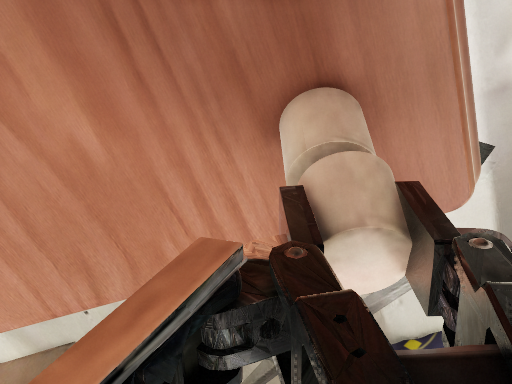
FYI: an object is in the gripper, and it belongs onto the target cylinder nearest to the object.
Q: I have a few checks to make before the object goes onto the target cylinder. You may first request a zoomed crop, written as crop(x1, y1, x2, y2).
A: crop(230, 90, 450, 310)
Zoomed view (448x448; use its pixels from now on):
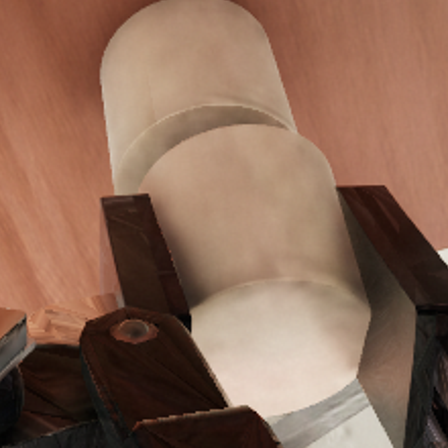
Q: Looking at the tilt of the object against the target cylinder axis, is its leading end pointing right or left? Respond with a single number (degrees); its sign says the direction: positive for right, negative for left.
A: 1
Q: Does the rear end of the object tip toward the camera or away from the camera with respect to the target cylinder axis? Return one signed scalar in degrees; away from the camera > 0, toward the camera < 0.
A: 4
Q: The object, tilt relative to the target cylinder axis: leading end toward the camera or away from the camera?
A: toward
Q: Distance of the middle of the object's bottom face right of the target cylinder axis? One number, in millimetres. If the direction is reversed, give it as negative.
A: 3
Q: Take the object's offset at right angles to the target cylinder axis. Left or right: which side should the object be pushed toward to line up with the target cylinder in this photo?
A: left
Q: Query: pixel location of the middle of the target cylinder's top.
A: (210, 182)
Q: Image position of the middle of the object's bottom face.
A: (233, 197)
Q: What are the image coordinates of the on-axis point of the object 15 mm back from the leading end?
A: (251, 272)
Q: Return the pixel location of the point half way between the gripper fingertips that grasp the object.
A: (238, 251)
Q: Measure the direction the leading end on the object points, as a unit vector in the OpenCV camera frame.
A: [-0.06, -0.70, 0.71]
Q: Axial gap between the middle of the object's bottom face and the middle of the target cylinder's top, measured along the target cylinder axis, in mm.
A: 4 mm
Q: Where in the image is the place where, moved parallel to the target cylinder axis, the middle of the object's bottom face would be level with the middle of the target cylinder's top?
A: (228, 178)
